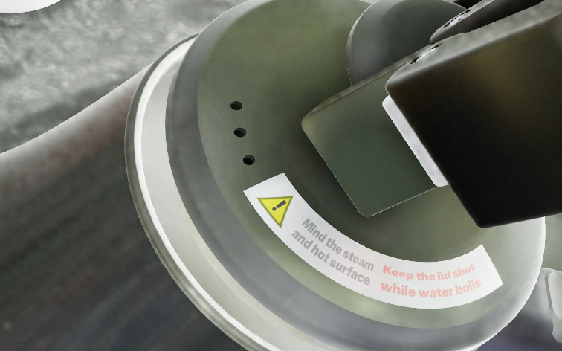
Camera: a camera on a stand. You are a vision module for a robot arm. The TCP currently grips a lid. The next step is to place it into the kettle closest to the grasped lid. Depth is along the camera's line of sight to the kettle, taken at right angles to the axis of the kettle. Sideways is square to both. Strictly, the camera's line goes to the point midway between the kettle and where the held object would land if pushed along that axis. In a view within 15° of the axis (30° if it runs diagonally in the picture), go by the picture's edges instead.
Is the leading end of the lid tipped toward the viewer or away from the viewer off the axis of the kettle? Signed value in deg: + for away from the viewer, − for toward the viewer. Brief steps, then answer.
Leading end at (331, 201)
10 mm back along its center line: (355, 175)
If it were straight, that would be at (359, 175)
The difference has a component of 2.4 px toward the viewer
At about 3.45 px/mm, that's 2.4 / 3.45 = 0.7 mm
Its rear end leans asin(0.7 / 10) = 4° that way, so its leading end points away from the viewer
Answer: 4

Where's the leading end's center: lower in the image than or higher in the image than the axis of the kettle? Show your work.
Leading end at (331, 201), kettle at (309, 196)
Gap along the axis ≈ 4.1 mm
Pushed straight in, it lands at (319, 211)
Its miss has a component of 18.5 px toward the bottom of the picture
Scale that way ≈ 5.06 px/mm
Offset = 18.5 / 5.06 = 3.7 mm
Answer: lower

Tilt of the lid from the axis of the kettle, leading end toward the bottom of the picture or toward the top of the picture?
down
